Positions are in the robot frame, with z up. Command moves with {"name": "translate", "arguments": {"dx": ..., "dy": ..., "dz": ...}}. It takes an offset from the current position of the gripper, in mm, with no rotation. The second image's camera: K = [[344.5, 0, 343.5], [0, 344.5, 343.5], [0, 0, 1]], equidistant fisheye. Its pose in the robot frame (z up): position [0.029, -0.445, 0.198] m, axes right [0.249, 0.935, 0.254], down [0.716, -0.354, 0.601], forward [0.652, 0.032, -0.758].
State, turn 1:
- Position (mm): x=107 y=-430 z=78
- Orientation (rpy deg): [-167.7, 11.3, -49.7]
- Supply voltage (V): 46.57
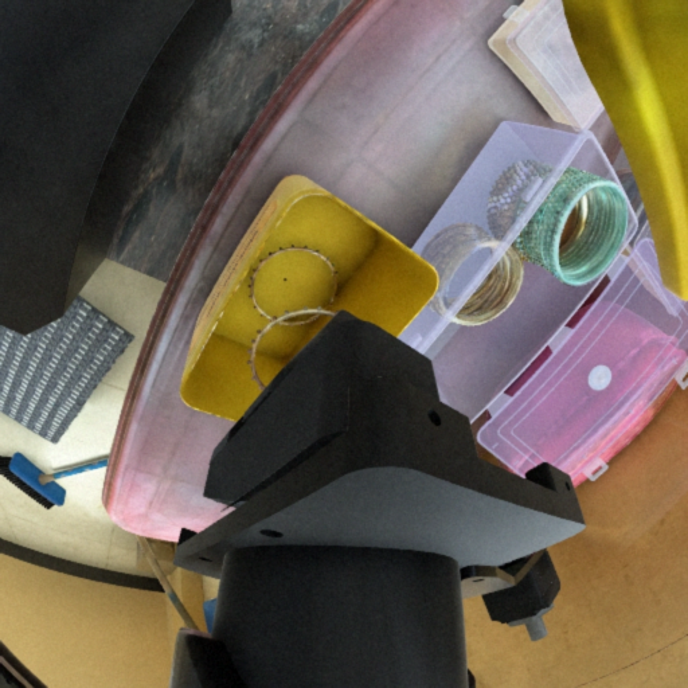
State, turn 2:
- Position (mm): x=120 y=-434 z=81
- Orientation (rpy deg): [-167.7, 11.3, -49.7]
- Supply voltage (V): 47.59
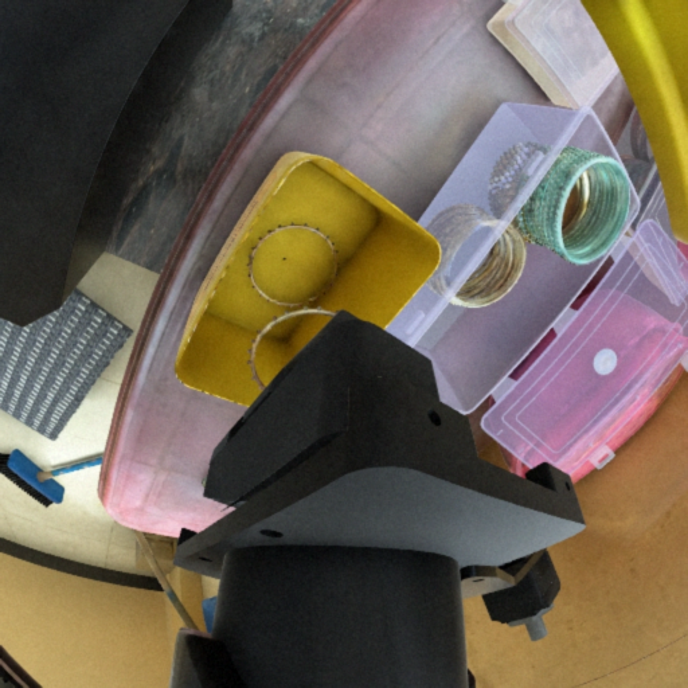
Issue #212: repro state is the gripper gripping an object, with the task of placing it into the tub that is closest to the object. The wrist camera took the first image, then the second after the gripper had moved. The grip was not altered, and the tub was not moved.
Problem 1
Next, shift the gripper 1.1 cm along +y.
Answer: {"name": "translate", "arguments": {"dx": 0, "dy": 11, "dz": 0}}

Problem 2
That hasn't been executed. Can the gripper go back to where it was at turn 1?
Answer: {"name": "translate", "arguments": {"dx": -13, "dy": 4, "dz": -3}}
